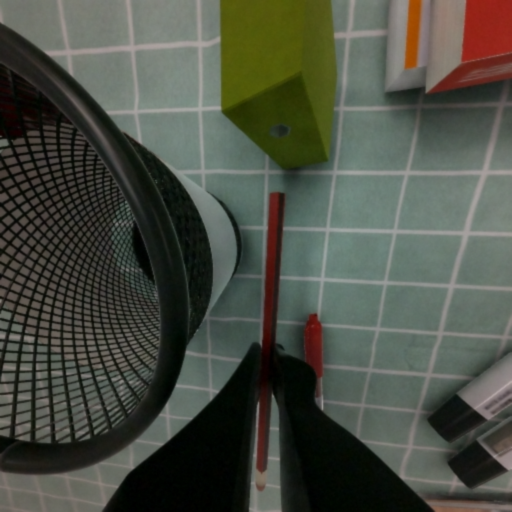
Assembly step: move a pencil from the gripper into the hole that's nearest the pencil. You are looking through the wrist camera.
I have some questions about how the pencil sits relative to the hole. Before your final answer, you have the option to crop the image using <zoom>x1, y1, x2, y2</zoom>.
<zoom>150, 50, 360, 260</zoom>
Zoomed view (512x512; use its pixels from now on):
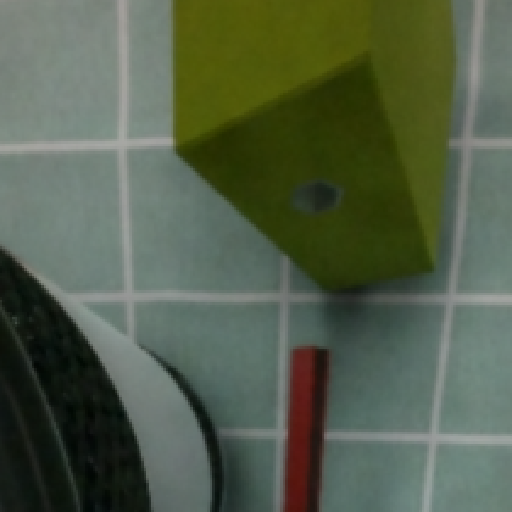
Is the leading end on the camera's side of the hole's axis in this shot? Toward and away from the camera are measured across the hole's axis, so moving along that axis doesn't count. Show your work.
Leading end at [309, 351], hole at [316, 198]
Gap along the axis ≈ 26.3 mm
Pushed straight in, it lands at [317, 192]
Its miss has a component of 5.7 px towards the camera
Scale that way ≈ 3.62 px/mm
Offset = 5.7 / 3.62 = 1.6 mm
Answer: yes
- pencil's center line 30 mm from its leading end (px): [300, 508]
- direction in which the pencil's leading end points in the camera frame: [0.04, -0.98, -0.17]
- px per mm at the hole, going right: 5.7
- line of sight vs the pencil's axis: 78°
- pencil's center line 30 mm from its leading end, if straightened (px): [301, 508]
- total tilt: 1°
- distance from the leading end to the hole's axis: 1.6 mm
